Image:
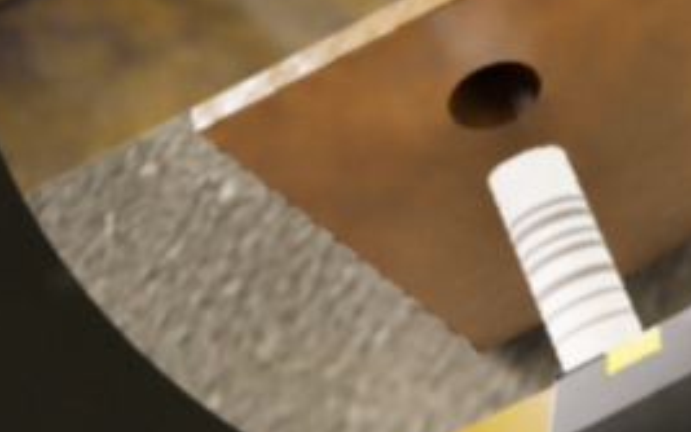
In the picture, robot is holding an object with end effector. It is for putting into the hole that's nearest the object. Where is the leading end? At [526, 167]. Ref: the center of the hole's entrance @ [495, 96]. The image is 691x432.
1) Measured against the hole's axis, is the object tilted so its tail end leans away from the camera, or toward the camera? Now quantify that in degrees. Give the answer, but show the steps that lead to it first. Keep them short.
If it were straight, the object would be seen about 55° from end-on
It's seen about 69° from end-on
Its tail end leans 69 - 55 = 14° away from the camera, so its leading end points toward the camera
Answer: away, 14 degrees
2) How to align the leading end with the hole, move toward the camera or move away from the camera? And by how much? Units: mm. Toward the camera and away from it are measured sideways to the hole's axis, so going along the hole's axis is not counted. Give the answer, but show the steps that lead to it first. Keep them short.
Leading end at [526, 167], hole at [495, 96]
Gap along the axis ≈ 13.0 mm
Pushed straight in, it lands at [497, 99]
Its miss has a component of 3.5 px away from the camera
Scale that way ≈ 4.51 px/mm
Offset = 3.5 / 4.51 = 0.8 mm
Answer: toward, 0.8 mm
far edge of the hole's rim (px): [507, 123]
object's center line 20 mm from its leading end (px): [583, 302]
